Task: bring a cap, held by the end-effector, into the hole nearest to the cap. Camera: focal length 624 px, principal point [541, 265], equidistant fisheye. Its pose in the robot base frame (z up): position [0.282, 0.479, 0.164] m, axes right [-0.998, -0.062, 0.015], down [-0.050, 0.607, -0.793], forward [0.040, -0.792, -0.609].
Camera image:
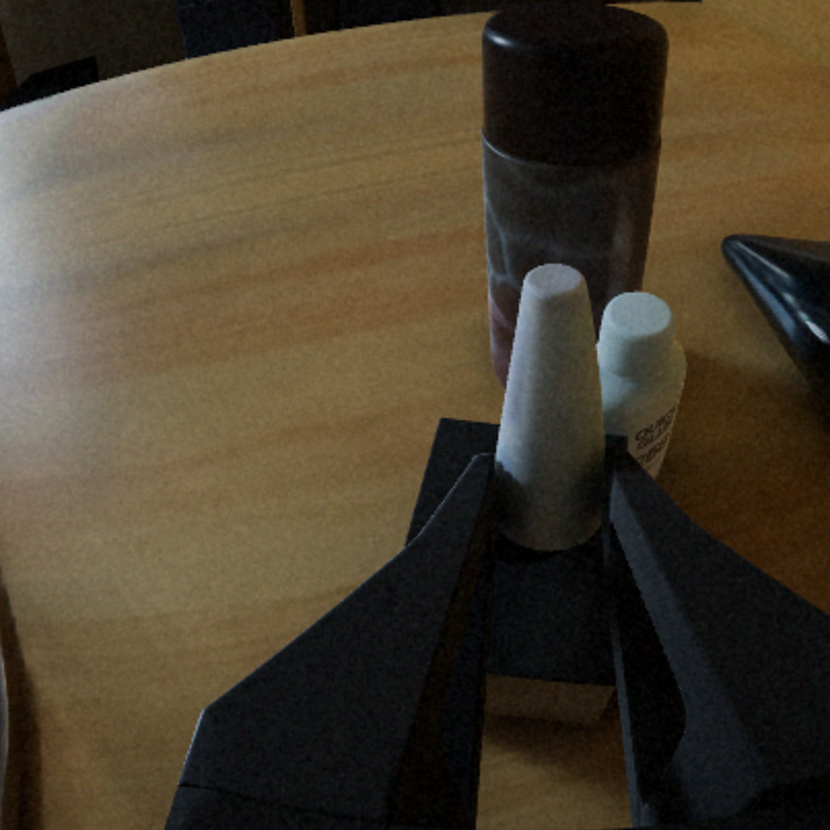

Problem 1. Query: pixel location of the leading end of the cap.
[547, 507]

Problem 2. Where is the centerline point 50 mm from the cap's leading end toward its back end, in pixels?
[554, 314]

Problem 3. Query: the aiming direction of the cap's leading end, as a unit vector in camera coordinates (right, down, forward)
[-0.01, 0.83, 0.55]

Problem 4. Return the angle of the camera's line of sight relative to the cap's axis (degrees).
34°

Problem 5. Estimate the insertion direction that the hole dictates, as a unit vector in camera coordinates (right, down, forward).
[-0.02, 0.79, 0.61]

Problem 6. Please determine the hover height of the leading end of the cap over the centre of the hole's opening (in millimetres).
9.8 mm

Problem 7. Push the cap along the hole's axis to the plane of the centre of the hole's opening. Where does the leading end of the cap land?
[546, 529]

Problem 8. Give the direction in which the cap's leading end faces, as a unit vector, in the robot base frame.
[-0.01, 0.07, -1.00]

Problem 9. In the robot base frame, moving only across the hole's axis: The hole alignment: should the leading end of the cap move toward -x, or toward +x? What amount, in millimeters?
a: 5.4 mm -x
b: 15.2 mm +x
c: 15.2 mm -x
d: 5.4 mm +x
d

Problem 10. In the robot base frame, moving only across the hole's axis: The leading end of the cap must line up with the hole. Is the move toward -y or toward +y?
-y

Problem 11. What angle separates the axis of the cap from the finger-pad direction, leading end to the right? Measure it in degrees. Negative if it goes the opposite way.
0

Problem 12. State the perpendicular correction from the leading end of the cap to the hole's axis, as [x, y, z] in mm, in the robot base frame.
[5.4, -2.7, 0.0]

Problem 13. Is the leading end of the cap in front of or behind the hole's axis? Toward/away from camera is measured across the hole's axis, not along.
In front

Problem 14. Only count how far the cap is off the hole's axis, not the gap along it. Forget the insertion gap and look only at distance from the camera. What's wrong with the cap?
Too close to the camera.

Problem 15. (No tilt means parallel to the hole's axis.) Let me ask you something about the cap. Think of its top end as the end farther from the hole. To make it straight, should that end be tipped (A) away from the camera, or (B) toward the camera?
B
